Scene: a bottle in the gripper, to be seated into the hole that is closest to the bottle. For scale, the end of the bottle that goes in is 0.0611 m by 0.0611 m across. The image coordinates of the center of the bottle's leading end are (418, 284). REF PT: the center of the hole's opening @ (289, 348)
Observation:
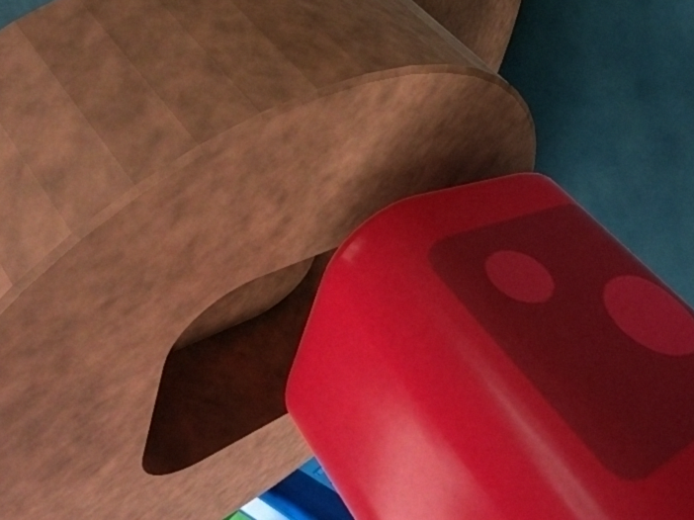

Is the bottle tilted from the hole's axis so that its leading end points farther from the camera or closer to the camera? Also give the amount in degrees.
Farther, 6°
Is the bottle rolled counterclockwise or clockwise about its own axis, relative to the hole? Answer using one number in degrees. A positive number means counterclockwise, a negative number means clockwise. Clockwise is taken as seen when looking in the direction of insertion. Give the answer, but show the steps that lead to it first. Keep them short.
Across its leading end, its midline runs from (301, 321) to (509, 254)
Matched to the hole, that would run from (300, 325) to (511, 251)
So it's rolled about 2° clockwise
Final answer: -2
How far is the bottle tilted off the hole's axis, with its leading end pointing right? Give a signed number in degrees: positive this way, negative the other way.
2
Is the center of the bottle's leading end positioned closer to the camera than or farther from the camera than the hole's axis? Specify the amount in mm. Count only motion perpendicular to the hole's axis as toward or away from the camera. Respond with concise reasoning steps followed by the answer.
Leading end at (418, 284), hole at (289, 348)
Gap along the axis ≈ 10.4 mm
Pushed straight in, it lands at (389, 251)
Its miss has a component of 9.7 px closer to the camera
Scale that way ≈ 1.84 px/mm
Offset = 9.7 / 1.84 = 5.3 mm
Final answer: Closer, 5.3 mm
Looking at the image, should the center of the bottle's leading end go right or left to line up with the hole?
Left
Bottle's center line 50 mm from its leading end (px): (575, 471)
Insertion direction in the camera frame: [-0.66, -0.62, 0.43]
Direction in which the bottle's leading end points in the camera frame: [-0.62, -0.58, 0.53]
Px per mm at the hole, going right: 4.9
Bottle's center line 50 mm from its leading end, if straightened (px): (584, 468)
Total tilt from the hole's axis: 7°
